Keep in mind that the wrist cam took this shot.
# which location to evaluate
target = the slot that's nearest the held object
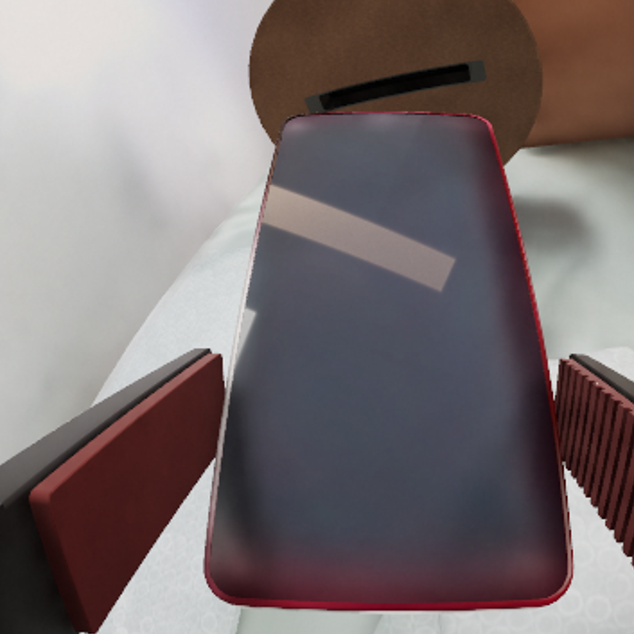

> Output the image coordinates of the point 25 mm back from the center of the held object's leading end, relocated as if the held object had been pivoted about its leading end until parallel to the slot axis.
x=380, y=146

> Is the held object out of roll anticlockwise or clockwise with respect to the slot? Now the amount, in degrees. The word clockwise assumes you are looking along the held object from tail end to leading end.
16 deg clockwise

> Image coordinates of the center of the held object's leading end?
x=386, y=120

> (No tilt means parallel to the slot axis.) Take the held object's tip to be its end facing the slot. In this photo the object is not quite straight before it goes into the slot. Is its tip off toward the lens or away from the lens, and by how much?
Toward the lens, 7°

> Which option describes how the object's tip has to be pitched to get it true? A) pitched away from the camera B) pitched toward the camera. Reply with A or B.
A

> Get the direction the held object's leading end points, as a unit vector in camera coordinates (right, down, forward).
[0.02, -0.92, 0.39]

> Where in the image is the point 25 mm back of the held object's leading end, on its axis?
x=387, y=155

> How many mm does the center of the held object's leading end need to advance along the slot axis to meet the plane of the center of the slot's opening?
Hard to tell from this far: probably 60 to 89 mm. A closer look would settle it.

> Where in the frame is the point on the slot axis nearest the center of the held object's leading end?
x=380, y=144

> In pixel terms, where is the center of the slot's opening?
x=393, y=86

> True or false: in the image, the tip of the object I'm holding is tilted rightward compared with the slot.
False

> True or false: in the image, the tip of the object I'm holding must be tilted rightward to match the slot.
True

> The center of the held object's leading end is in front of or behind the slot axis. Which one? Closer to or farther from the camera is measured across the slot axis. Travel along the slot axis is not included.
In front

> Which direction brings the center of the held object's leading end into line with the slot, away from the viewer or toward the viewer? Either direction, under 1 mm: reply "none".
Away

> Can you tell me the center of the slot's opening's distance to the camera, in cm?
28.1 cm

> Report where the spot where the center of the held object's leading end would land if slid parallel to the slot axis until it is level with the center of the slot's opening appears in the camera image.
x=398, y=66

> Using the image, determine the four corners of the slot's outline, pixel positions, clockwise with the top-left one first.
x=318, y=95, x=467, y=63, x=471, y=81, x=324, y=111
